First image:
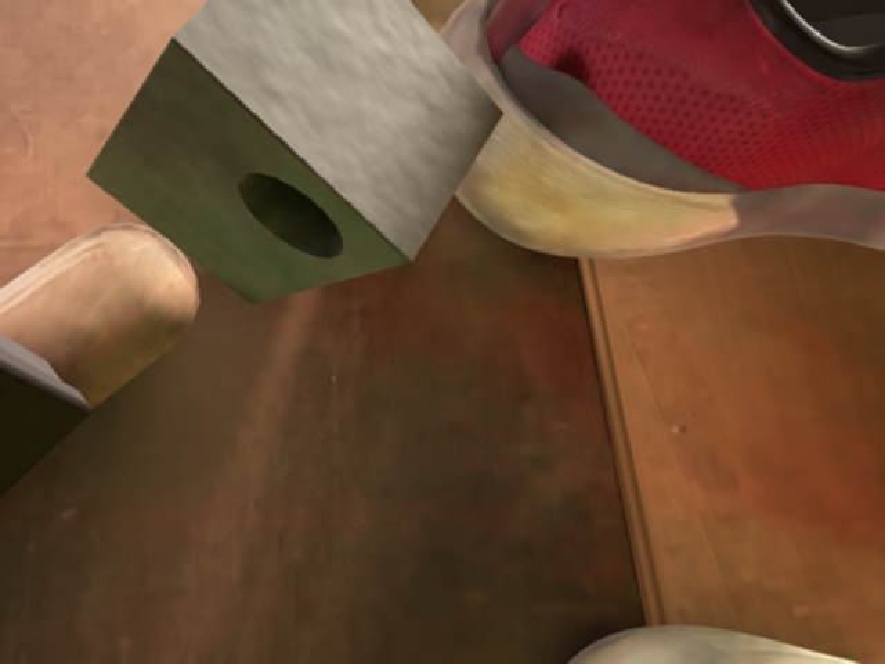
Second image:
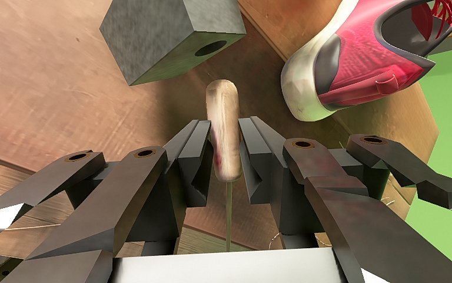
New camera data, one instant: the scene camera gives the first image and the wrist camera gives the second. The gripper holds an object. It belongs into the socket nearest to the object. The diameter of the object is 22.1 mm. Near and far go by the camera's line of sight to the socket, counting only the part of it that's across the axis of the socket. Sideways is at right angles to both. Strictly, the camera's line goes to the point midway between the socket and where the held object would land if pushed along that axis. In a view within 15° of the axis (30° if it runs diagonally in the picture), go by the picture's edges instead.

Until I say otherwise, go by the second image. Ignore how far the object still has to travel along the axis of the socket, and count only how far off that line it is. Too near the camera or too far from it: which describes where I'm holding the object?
Too near the camera.

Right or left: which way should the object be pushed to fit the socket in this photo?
It should be pushed to the right.

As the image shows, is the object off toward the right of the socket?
No

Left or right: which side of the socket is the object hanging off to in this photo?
left

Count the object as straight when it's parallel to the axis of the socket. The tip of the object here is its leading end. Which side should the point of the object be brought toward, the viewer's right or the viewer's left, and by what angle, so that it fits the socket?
The viewer's left, 15°

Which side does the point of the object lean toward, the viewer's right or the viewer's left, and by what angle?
The viewer's right, 15°

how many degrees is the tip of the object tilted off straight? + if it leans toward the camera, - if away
-5°

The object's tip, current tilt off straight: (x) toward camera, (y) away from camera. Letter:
y

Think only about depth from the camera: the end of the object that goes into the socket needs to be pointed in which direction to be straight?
Toward the camera
